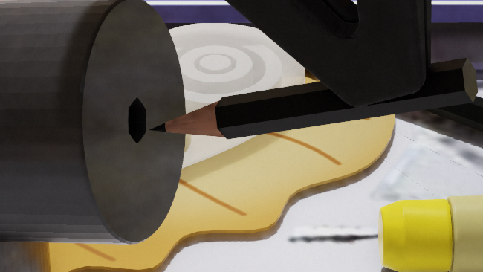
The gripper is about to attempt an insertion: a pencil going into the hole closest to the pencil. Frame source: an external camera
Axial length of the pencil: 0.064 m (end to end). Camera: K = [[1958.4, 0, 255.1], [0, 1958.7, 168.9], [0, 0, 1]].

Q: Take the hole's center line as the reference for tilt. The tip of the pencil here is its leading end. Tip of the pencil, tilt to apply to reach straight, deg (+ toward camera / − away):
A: 4°

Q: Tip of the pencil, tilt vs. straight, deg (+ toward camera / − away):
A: -4°

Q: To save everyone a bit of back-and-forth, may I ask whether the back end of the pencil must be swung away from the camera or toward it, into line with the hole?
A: Away

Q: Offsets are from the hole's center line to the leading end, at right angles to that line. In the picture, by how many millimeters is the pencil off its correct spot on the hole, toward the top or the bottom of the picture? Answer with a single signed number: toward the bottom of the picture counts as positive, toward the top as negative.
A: +1.8 mm

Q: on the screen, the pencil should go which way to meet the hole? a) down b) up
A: b

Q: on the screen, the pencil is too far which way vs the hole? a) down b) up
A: a

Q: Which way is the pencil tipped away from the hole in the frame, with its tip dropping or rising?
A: dropping

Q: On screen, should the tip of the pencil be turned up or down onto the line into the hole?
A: up
